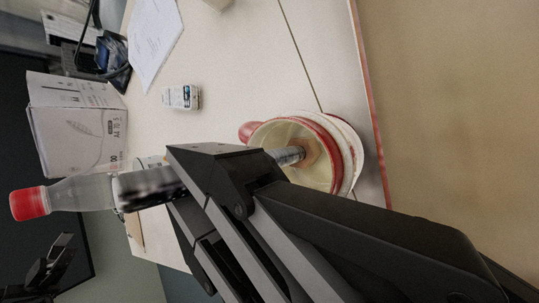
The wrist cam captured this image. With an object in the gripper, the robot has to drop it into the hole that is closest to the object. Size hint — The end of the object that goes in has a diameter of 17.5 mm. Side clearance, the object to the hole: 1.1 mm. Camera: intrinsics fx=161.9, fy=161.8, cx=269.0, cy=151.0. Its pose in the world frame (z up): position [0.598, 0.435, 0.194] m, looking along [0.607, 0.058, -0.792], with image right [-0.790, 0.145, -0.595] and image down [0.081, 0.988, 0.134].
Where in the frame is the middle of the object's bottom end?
[298, 153]
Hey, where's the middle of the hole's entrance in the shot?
[297, 153]
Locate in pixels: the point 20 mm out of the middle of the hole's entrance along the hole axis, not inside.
[288, 156]
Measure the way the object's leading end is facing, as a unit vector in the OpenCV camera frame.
[0.64, -0.11, 0.76]
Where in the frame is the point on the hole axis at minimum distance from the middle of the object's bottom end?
[297, 153]
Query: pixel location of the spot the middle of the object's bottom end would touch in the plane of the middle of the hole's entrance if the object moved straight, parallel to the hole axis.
[299, 153]
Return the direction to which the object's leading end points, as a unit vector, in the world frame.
[-0.05, 0.03, -1.00]
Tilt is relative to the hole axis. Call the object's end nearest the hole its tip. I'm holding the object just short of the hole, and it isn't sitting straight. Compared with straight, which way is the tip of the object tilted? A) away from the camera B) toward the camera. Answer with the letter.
B
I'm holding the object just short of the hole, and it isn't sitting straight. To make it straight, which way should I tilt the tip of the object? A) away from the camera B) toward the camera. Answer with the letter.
A
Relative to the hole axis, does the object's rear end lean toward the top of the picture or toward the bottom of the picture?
Up
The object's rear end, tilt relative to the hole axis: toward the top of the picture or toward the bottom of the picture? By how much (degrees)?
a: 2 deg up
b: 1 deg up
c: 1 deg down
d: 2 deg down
a
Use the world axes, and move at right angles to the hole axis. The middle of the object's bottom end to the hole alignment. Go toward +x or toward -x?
+x
